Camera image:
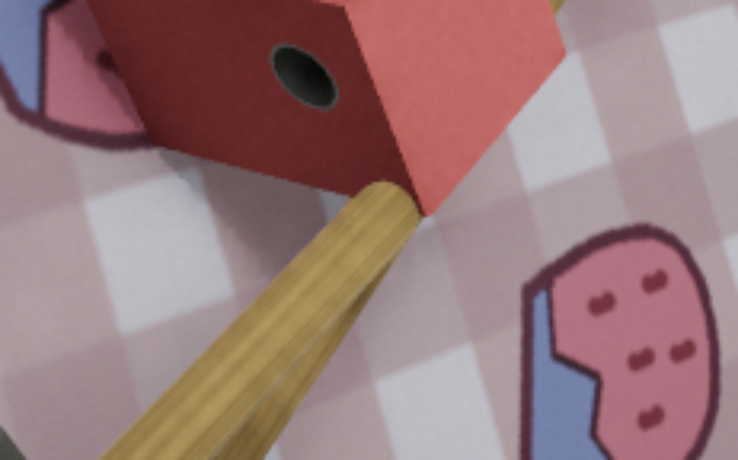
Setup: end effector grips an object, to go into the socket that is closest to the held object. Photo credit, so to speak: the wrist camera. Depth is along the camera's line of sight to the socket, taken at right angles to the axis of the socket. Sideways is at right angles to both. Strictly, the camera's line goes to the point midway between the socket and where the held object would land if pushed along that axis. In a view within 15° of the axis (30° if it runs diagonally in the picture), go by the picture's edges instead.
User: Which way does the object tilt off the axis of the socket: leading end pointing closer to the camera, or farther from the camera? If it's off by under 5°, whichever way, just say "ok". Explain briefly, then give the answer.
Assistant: If it were straight, the object would be seen about 60° from end-on
It's seen about 49° from end-on
Its rear end leans 60 - 49 = 11° closer to the camera, so its leading end points farther from the camera
=> Farther
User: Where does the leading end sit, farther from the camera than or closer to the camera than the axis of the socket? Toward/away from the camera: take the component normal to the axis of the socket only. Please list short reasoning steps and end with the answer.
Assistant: Leading end at (395, 203), socket at (304, 77)
Gap along the axis ≈ 9.0 mm
Pushed straight in, it lands at (460, 128)
Its miss has a component of 67.6 px closer to the camera
Scale that way ≈ 6.48 px/mm
Offset = 67.6 / 6.48 = 10.4 mm
=> Closer
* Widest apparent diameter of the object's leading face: 67 px
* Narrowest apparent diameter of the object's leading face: 45 px
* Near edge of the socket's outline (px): (316, 61)
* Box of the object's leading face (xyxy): [367, 175, 424, 231]
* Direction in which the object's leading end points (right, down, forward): [0.48, -0.43, 0.77]
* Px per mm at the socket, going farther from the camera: 6.2
